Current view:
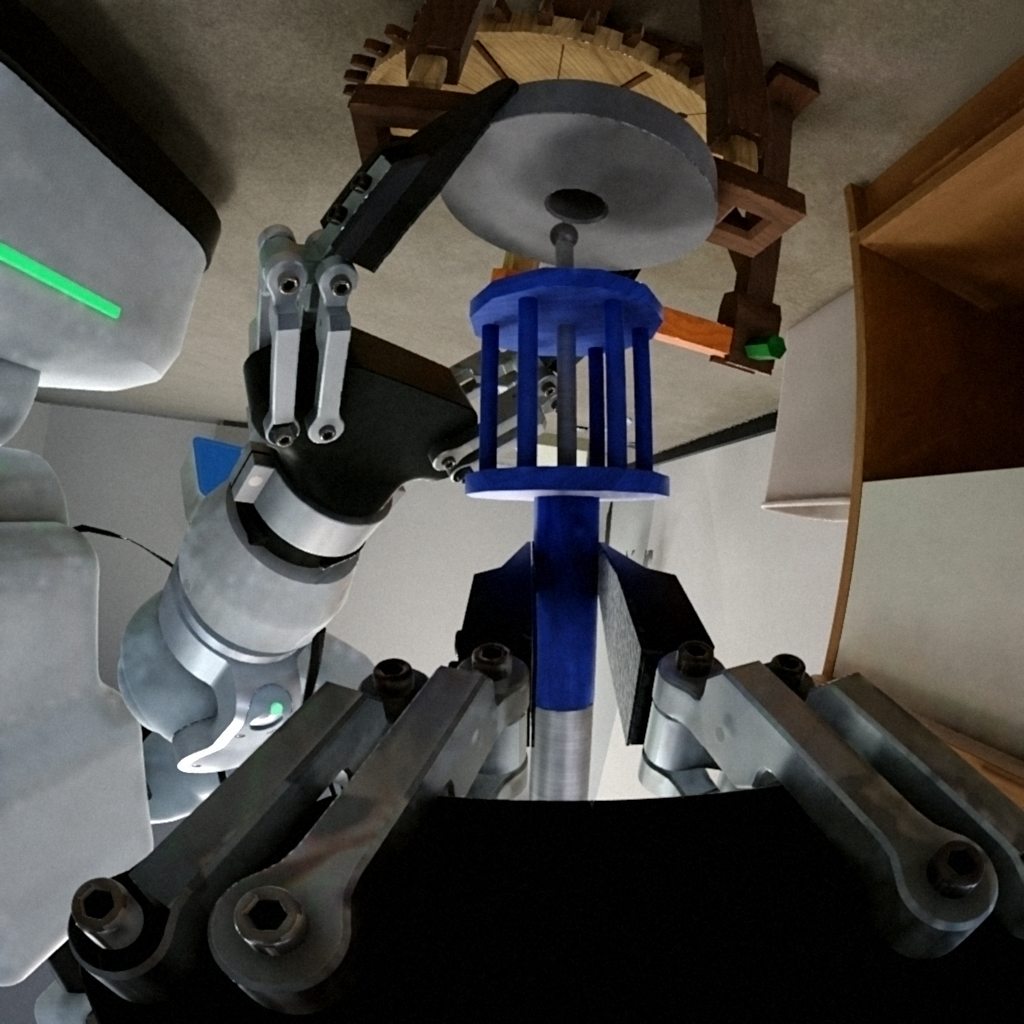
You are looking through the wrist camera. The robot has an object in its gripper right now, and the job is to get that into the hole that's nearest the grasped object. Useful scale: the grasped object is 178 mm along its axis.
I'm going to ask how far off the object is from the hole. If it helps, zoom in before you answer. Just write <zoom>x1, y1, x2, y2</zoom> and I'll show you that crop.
<zoom>490, 150, 680, 340</zoom>
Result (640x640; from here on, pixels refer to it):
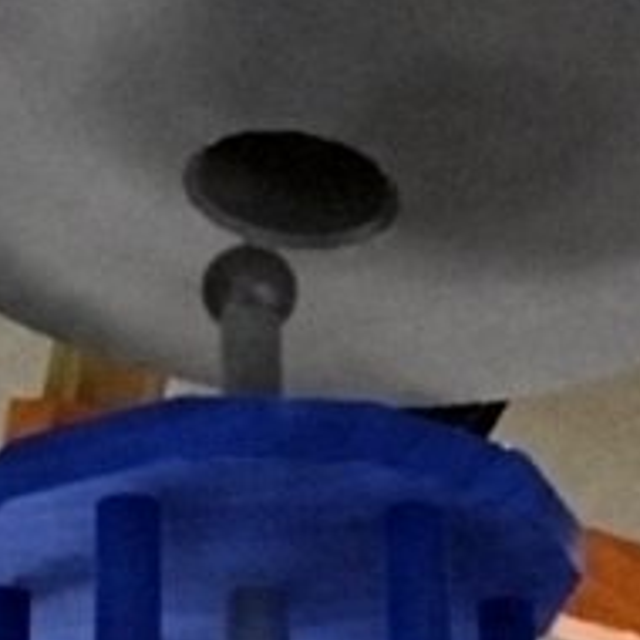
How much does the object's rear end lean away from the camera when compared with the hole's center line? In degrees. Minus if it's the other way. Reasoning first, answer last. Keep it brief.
If it were straight, the object would be seen about 57° from end-on
It's seen about 57° from end-on
Its rear end leans 57 - 57 = 0°
Answer: 0
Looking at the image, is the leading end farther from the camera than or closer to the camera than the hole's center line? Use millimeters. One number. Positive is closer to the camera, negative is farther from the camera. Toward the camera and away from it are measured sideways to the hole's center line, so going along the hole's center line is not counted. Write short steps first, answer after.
Leading end at [248, 250], hole at [291, 192]
Gap along the axis ≈ 8.1 mm
Pushed straight in, it lands at [259, 175]
Its miss has a component of 11.8 px closer to the camera
Scale that way ≈ 6.38 px/mm
Offset = 11.8 / 6.38 = 1.8 mm
Answer: 1.8
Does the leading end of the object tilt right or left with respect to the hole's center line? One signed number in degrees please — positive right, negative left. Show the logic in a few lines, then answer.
Leading end at [248, 250]
20 mm back along its center line: [253, 459]
If it were straight, that would be at [216, 456]
The difference has a component of 37.2 px right
At about 12.73 px/mm, that's 37.2 / 12.73 = 2.9 mm
Its rear end leans asin(2.9 / 20) = 8° that way, so its leading end points left
Answer: -8
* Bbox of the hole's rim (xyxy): [189, 133, 393, 245]
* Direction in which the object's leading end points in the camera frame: [0.01, -1.00, 0.02]
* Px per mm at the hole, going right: 11.8
